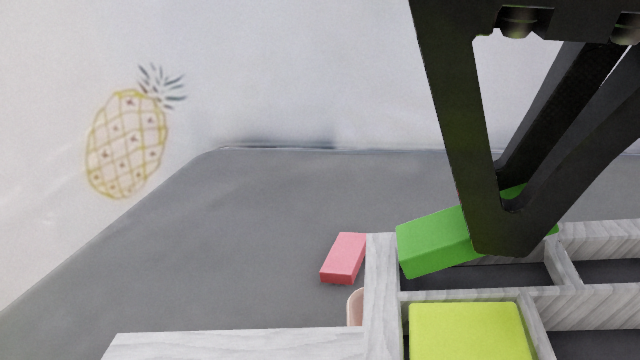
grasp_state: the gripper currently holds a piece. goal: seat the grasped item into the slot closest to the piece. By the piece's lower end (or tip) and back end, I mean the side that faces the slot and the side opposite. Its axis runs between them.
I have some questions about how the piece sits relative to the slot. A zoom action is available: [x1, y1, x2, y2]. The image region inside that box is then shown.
[350, 50, 640, 340]
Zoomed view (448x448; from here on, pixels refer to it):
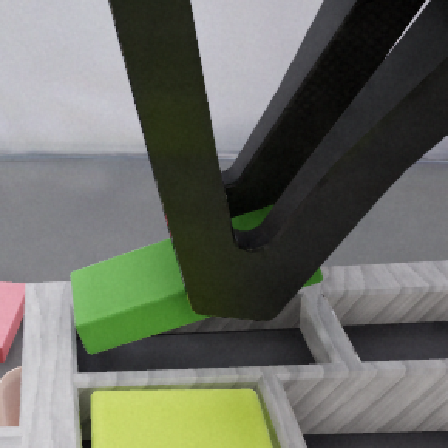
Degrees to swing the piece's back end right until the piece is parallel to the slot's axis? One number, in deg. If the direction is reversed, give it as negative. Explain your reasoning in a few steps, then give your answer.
Lower end at (193, 292)
10 mm back along its center line: (176, 249)
If it were straight, that would be at (193, 246)
The difference has a component of 16.7 px left
At about 5.65 px/mm, that's 16.7 / 5.65 = 3.0 mm
Its back end leans asin(3.0 / 10) = 17° that way, so its lower end points right
=> 17
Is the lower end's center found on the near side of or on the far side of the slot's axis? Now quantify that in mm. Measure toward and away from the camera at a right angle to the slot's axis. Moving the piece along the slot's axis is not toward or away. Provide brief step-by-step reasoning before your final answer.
Lower end at (193, 292), slot at (192, 331)
Gap along the axis ≈ 8.7 mm
Pushed straight in, it lands at (193, 330)
Its miss has a component of 1.0 px to the far side
Scale that way ≈ 3.03 px/mm
Offset = 1.0 / 3.03 = 0.3 mm
=> 0.3 mm to the far side
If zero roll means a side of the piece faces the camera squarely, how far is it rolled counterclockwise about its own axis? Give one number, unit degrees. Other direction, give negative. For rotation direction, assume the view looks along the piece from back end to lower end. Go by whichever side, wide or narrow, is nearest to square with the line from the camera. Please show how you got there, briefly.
Across its lower end, its midline runs from (85, 327) to (308, 254)
Square to the camera, that would run from (85, 329) to (307, 252)
So it's rolled about 2° clockwise
=> -2
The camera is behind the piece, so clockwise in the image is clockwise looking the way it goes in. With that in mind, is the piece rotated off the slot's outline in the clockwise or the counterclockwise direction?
It's rotated off in the counterclockwise direction.
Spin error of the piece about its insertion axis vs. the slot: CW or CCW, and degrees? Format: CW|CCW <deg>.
CCW 2
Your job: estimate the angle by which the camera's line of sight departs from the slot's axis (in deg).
55
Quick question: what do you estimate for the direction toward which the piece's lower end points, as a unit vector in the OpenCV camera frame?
[0.42, 0.82, 0.38]
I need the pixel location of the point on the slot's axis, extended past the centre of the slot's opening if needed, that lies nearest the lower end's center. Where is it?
(192, 293)
